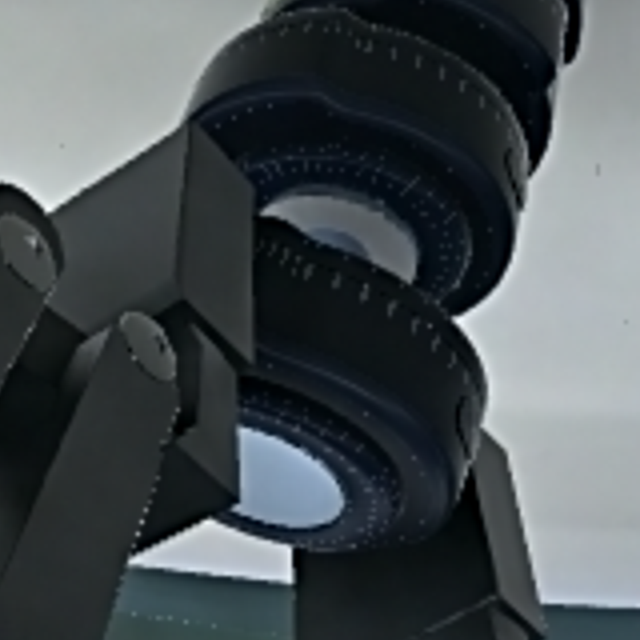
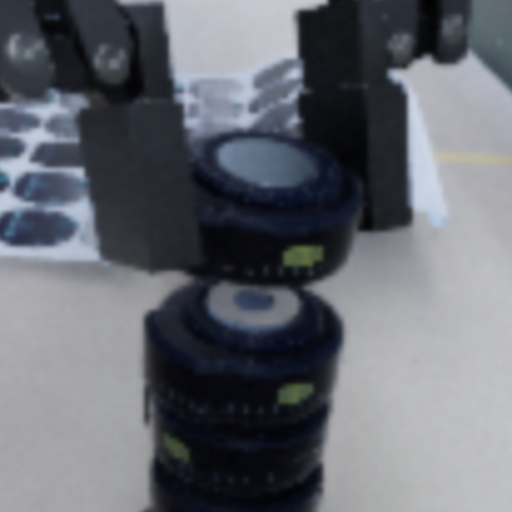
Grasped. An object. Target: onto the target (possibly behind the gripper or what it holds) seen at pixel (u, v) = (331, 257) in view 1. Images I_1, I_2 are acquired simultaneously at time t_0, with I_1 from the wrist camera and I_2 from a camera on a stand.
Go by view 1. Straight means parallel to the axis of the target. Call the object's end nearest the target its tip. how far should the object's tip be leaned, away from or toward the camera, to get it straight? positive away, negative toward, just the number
+4°
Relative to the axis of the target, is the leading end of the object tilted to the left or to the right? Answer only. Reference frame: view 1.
Right
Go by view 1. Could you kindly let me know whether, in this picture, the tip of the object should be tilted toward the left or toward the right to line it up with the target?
The tip should be tilted toward the left.
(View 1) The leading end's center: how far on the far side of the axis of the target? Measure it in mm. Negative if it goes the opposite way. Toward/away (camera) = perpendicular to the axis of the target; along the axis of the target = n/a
-1.7
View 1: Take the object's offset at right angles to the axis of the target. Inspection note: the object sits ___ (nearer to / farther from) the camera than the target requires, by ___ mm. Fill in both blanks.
Nearer to, 1.7 mm
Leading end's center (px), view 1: (301, 343)
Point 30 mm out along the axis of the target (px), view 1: (232, 560)
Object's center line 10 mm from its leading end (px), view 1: (256, 446)
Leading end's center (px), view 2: (249, 234)
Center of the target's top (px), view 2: (253, 299)
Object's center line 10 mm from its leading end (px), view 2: (258, 174)
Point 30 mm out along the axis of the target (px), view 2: (273, 111)
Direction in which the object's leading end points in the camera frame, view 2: [-0.17, 0.81, 0.56]
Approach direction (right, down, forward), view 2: [-0.12, 0.86, 0.49]
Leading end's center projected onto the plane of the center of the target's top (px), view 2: (243, 297)
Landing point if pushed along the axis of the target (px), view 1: (332, 244)
